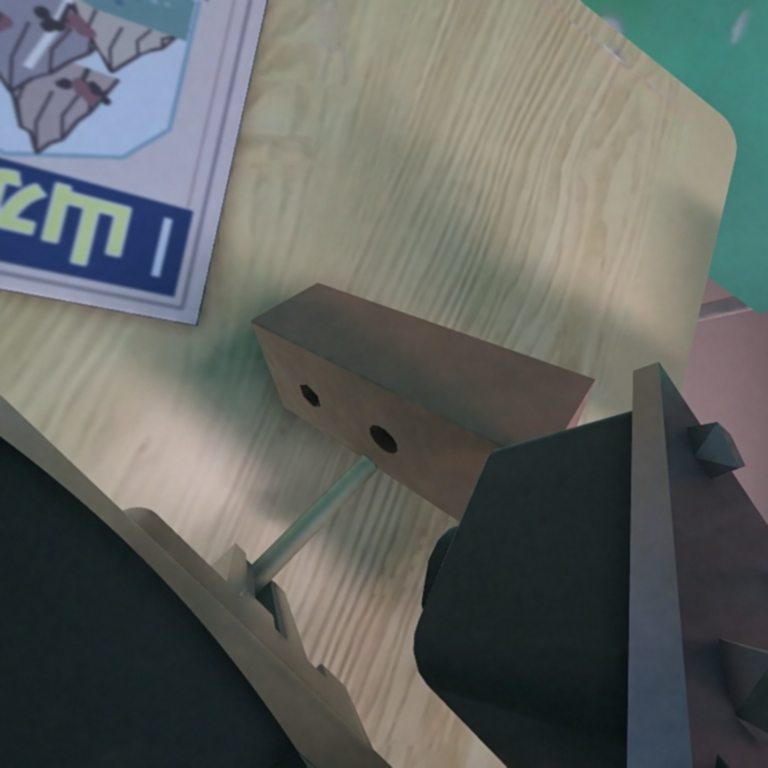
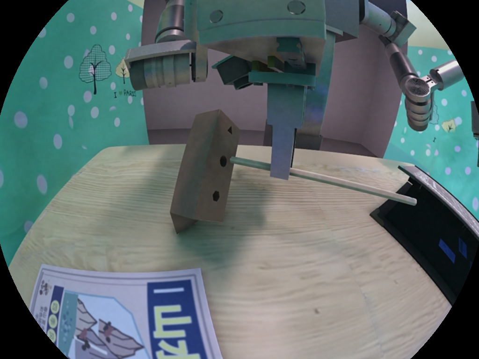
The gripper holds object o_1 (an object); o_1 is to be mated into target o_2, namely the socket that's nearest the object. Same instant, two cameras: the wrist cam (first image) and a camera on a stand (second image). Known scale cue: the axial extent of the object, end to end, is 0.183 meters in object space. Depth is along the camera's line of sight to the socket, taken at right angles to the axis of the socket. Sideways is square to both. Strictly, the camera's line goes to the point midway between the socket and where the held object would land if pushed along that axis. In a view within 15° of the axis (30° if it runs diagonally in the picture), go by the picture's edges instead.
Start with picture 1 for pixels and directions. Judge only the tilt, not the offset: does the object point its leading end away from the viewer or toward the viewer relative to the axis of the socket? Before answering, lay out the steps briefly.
If it were straight, the object would be seen about 67° from end-on
It's seen about 80° from end-on
Its tail end leans 80 - 67 = 13° away from the viewer, so its leading end points toward the viewer
=> Toward

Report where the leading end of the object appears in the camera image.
x=371, y=460

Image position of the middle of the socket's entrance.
x=383, y=439

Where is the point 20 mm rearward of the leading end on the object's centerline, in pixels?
x=319, y=512

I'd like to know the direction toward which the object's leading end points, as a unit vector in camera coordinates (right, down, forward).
[0.69, -0.64, 0.33]

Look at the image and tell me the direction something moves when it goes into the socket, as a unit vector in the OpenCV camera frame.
[0.64, -0.56, 0.53]

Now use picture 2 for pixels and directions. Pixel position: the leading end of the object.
x=231, y=159

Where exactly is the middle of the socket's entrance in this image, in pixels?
x=223, y=161

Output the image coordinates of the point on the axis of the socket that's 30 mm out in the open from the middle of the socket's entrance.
x=252, y=161

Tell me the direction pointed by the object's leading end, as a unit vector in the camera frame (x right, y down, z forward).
[-0.91, -0.21, 0.34]

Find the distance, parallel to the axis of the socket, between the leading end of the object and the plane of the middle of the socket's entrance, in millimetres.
7.8 mm

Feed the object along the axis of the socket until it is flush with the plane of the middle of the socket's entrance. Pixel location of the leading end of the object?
x=224, y=159

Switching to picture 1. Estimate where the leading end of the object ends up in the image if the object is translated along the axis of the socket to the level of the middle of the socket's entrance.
x=388, y=443

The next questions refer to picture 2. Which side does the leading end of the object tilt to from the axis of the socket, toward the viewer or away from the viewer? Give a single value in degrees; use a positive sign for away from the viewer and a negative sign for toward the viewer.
-8

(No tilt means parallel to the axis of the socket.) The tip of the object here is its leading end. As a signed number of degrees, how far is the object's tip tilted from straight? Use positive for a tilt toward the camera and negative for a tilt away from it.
+8°

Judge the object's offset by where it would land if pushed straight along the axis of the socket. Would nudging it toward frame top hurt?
Yes

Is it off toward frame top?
Yes
